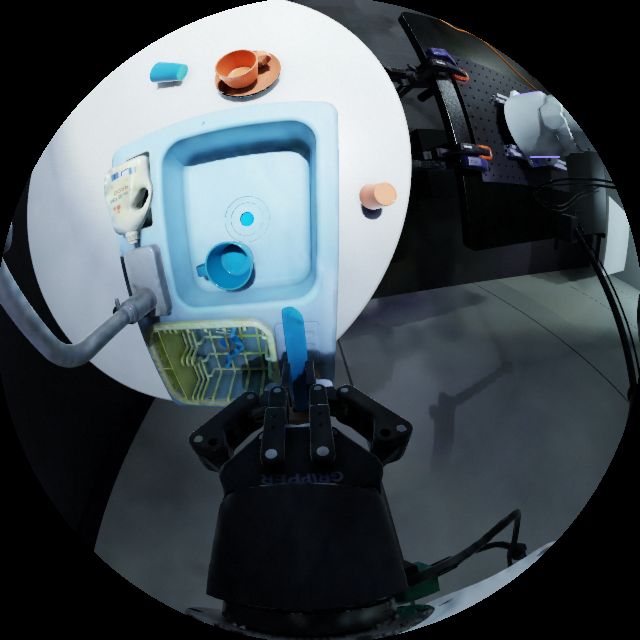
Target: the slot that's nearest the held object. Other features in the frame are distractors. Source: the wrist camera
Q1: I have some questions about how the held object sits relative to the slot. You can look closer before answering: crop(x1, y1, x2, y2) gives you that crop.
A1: crop(250, 330, 350, 430)
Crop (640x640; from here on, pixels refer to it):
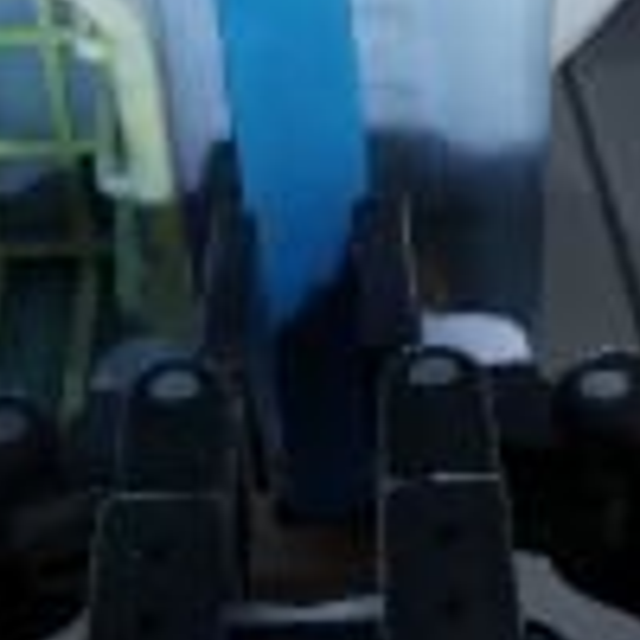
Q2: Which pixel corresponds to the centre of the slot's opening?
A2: [336, 507]
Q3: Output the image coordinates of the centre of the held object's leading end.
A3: [337, 514]
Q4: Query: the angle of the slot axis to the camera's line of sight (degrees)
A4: 40°
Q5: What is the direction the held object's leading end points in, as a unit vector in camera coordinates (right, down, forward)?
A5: [0.06, 0.95, 0.30]
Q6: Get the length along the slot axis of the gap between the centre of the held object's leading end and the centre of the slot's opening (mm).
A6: 2.8 mm
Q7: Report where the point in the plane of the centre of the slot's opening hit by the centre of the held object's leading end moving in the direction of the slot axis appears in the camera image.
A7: [339, 526]
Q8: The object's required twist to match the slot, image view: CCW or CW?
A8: CW
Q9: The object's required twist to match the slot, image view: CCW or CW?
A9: CW
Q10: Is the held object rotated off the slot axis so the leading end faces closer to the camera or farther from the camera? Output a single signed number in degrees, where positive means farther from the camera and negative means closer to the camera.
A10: -9
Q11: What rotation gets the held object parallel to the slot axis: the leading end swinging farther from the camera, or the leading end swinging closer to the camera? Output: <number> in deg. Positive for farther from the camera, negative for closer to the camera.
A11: +9
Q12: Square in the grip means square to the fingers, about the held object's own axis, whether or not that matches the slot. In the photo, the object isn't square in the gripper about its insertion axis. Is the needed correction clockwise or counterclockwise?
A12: Clockwise
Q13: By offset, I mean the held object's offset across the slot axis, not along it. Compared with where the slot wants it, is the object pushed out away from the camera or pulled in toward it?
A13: Pulled in
